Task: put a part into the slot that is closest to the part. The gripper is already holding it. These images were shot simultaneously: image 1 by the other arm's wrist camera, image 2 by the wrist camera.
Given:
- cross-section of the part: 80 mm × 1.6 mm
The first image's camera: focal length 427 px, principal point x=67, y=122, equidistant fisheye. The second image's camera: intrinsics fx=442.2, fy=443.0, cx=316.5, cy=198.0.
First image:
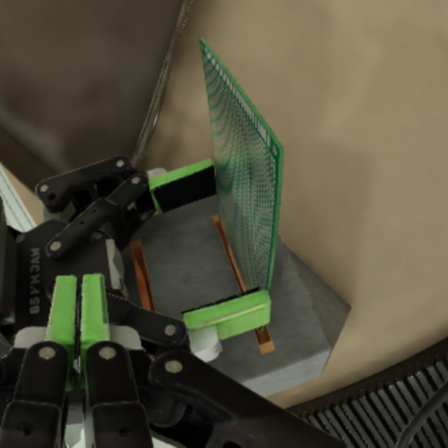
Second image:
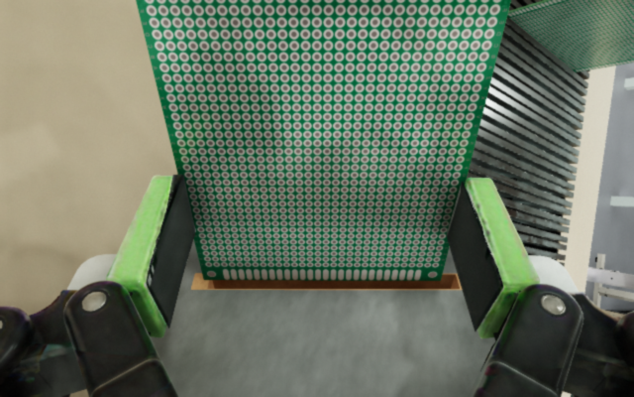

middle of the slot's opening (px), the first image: x=241, y=276
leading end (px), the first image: x=239, y=269
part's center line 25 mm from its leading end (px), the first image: x=240, y=242
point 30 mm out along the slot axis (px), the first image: x=238, y=245
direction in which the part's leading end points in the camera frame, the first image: [0.28, 0.79, 0.54]
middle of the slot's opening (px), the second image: x=333, y=281
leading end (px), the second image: x=321, y=278
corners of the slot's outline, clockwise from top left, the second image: x=210, y=274, x=455, y=274, x=460, y=289, x=207, y=288
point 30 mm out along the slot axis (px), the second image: x=335, y=218
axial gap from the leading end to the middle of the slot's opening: 1 mm
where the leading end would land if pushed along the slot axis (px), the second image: x=321, y=280
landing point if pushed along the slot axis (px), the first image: x=239, y=270

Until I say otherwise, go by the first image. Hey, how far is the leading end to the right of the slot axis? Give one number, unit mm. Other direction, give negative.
-1

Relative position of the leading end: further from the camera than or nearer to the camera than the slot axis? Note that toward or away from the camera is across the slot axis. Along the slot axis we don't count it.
further

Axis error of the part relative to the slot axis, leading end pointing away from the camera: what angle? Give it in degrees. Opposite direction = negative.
-1

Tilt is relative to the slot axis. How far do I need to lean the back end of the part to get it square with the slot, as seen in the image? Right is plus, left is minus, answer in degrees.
-4°

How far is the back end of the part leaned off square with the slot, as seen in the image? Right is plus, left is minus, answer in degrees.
4°

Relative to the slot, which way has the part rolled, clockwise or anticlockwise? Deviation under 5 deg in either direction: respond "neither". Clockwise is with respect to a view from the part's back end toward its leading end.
neither

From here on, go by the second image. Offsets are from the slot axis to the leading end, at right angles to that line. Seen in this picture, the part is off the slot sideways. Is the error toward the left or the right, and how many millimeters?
Toward the left, 4 mm

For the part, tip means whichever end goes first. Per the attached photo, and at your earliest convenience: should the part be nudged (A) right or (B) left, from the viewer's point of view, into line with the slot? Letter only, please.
A
